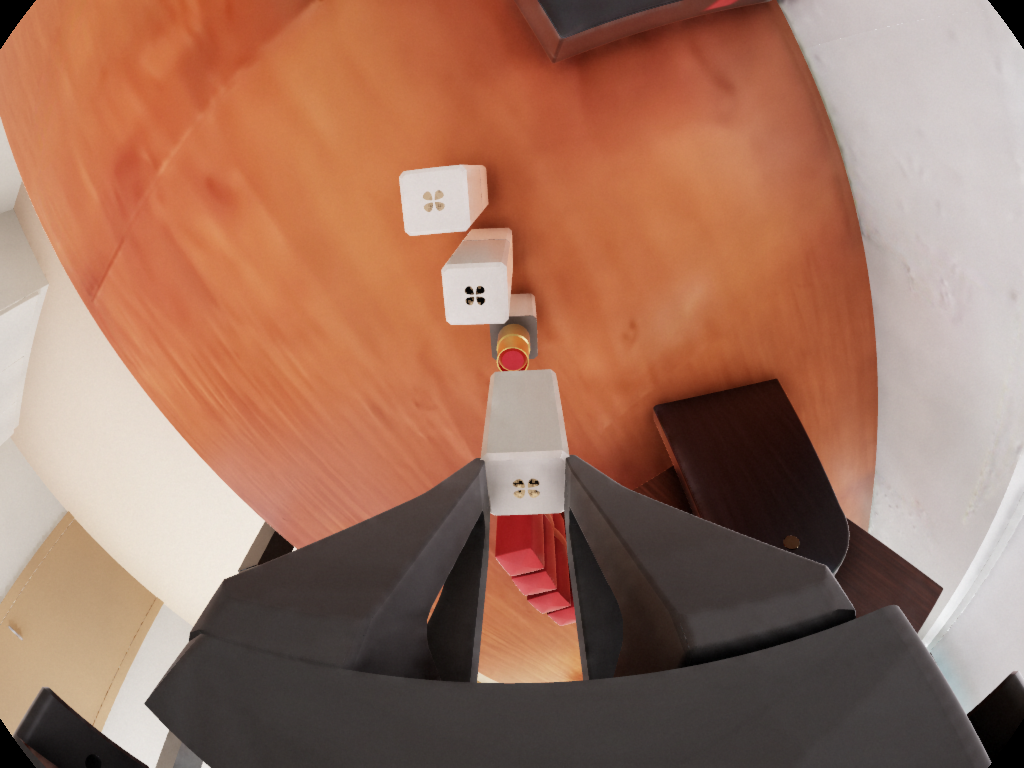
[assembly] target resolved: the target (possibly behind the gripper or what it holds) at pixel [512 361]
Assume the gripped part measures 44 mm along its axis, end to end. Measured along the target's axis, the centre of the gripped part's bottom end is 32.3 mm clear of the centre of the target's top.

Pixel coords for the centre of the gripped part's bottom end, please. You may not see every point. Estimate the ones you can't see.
[524, 398]
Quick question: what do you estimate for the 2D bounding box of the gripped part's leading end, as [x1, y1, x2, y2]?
[489, 369, 556, 426]
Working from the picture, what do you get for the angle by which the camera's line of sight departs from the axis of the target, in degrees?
27 degrees
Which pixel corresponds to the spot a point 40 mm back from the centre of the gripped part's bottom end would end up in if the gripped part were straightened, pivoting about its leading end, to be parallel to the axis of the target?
[525, 480]
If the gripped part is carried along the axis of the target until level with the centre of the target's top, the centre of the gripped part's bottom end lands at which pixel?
[524, 356]
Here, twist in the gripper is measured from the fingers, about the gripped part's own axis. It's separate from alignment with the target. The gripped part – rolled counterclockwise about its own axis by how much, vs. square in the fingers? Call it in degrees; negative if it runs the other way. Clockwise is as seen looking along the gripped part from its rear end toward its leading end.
0
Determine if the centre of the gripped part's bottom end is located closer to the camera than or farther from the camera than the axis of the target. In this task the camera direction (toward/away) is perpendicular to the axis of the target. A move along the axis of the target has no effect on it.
closer
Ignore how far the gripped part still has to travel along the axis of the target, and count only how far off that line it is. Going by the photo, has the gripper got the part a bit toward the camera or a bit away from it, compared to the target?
A bit toward the camera, 2.3 mm.
